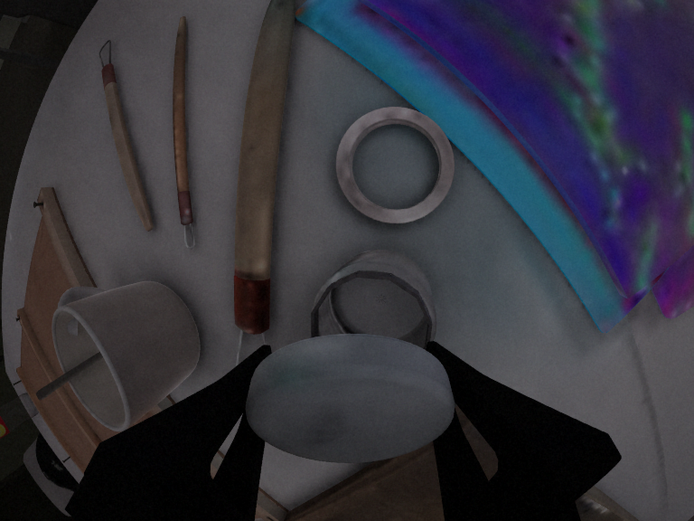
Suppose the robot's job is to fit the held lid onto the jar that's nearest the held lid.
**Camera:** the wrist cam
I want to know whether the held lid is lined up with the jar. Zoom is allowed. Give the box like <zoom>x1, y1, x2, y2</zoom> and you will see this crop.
<zoom>200, 191, 530, 521</zoom>
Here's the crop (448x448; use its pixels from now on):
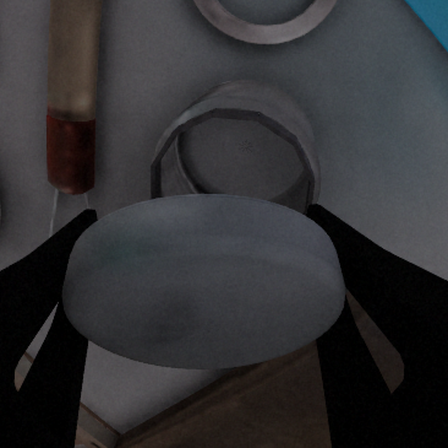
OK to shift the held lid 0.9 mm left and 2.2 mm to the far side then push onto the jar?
Not yet. That move goes the wrong way. Swing the held lid's back end 16.3 deg left and 18.6 deg to the near side, pivoting on its leading end. Move the held lid 0.9 mm left and 2.2 mm to the near side. Then guide it straight on.
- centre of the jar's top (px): [229, 195]
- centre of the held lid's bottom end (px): [203, 284]
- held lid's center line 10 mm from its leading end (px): [204, 322]
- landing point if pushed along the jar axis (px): [230, 201]
